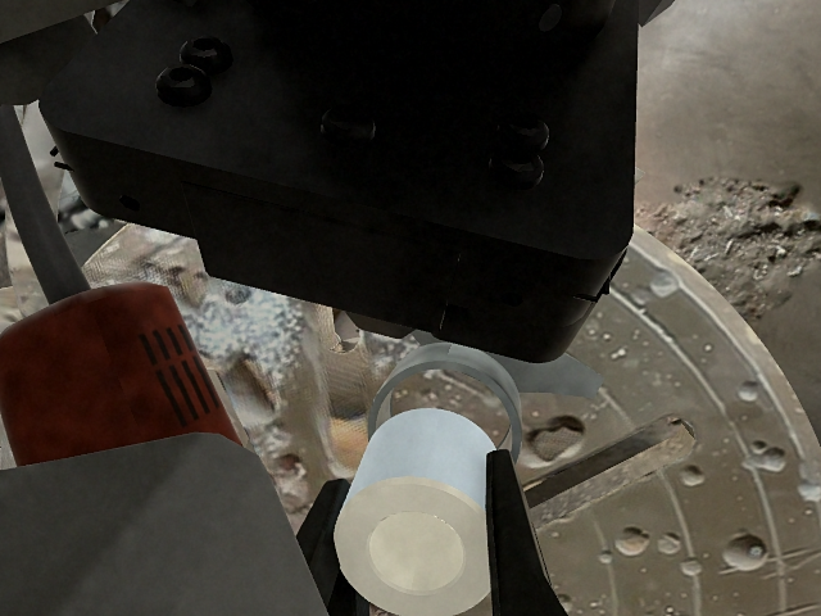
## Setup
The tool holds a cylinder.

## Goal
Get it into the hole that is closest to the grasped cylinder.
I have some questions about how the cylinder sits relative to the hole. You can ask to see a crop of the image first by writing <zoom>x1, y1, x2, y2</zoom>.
<zoom>280, 316, 580, 616</zoom>
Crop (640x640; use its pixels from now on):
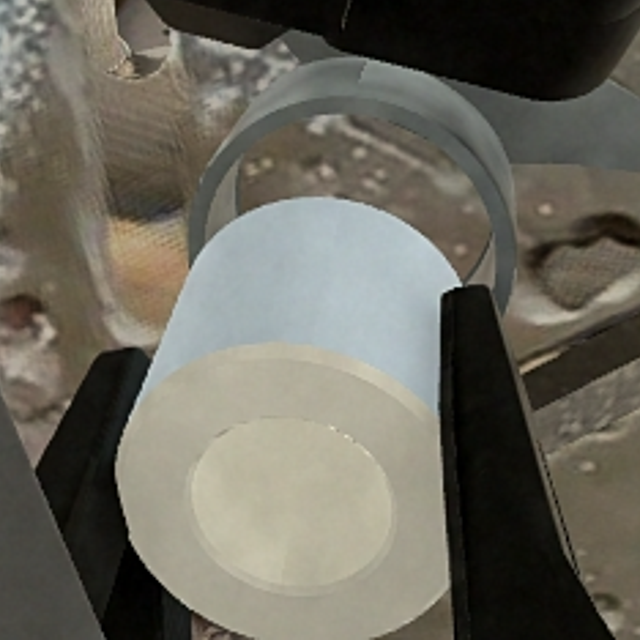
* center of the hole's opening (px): (347, 255)
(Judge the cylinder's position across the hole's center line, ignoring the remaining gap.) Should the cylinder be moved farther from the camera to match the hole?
No
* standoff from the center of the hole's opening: 3.5 mm
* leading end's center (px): (326, 323)
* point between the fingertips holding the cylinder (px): (300, 343)
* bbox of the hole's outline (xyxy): [204, 113, 496, 391]
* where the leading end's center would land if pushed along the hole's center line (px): (329, 311)
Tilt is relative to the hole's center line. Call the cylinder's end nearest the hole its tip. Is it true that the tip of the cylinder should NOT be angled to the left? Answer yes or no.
yes
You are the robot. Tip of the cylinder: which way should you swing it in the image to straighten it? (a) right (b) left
a
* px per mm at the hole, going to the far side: 7.9
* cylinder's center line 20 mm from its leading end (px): (305, 428)
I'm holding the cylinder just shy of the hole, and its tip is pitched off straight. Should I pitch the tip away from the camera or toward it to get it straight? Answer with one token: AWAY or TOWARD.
AWAY
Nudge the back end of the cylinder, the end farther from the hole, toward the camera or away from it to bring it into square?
Toward the camera
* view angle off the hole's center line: 22°
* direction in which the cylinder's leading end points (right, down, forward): [0.14, -0.30, 0.94]
